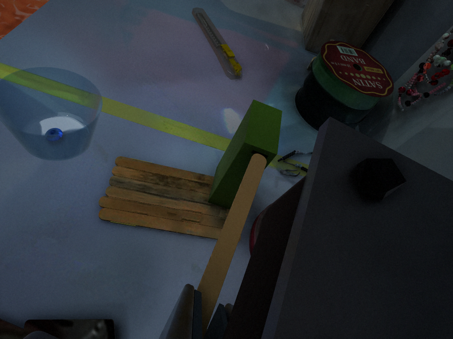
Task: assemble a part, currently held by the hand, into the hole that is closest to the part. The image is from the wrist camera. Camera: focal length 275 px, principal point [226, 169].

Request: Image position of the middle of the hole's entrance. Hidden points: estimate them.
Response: [259, 154]

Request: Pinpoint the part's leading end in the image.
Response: [260, 155]

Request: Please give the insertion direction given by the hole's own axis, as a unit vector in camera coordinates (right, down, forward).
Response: [0.19, -0.80, 0.57]

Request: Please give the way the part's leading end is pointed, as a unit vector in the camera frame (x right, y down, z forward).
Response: [0.34, -0.73, 0.59]

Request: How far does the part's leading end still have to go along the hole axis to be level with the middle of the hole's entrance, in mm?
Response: 4.2 mm

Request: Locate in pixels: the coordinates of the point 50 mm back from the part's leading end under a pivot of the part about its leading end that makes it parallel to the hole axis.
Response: [248, 231]

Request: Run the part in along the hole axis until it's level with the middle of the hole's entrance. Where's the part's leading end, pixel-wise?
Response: [261, 150]

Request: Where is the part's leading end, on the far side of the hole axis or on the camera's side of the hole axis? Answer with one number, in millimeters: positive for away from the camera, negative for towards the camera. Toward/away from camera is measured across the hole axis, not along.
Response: -4.1

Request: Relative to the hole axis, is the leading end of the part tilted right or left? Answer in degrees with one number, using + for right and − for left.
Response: 9.0

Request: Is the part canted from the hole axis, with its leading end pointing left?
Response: no

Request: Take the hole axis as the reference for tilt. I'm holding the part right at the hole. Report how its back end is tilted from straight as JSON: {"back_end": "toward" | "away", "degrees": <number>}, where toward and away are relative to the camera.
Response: {"back_end": "toward", "degrees": 2.7}

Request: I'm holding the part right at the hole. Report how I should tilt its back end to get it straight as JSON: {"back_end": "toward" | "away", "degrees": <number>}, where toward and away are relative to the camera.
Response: {"back_end": "away", "degrees": 2.7}
